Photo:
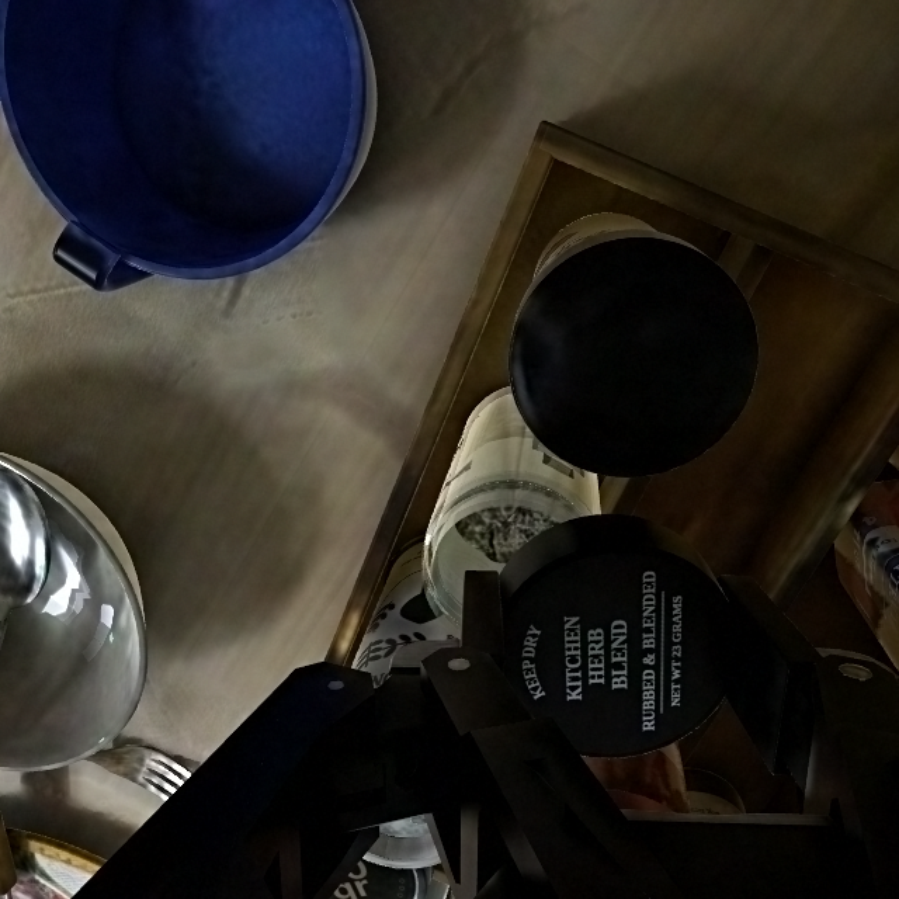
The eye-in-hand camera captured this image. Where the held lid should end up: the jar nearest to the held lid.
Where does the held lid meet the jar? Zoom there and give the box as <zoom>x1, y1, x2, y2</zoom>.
<zoom>280, 310, 810, 840</zoom>
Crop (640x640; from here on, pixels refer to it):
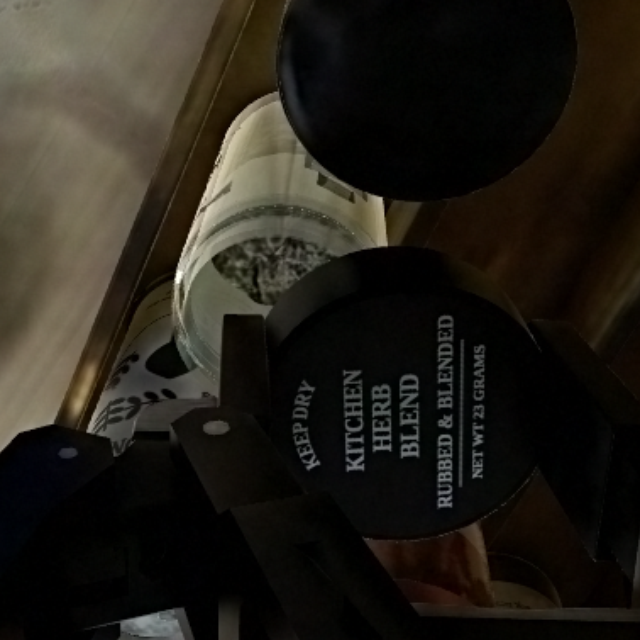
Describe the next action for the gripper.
Swing the held lid's back end 7° to the left, pivoting on its leading end. Shift the held lid 21 mm to the left and 6 mm further from the camera. Then guide it straight on.
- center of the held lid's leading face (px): (389, 374)
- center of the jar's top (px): (277, 326)
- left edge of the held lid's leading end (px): (249, 374)
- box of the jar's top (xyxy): [172, 228, 386, 416]
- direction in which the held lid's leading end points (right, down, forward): [0.02, -0.32, 0.95]
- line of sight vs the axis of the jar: 30°
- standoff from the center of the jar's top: 24 mm
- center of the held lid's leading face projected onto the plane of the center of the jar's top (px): (384, 307)
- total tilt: 7°
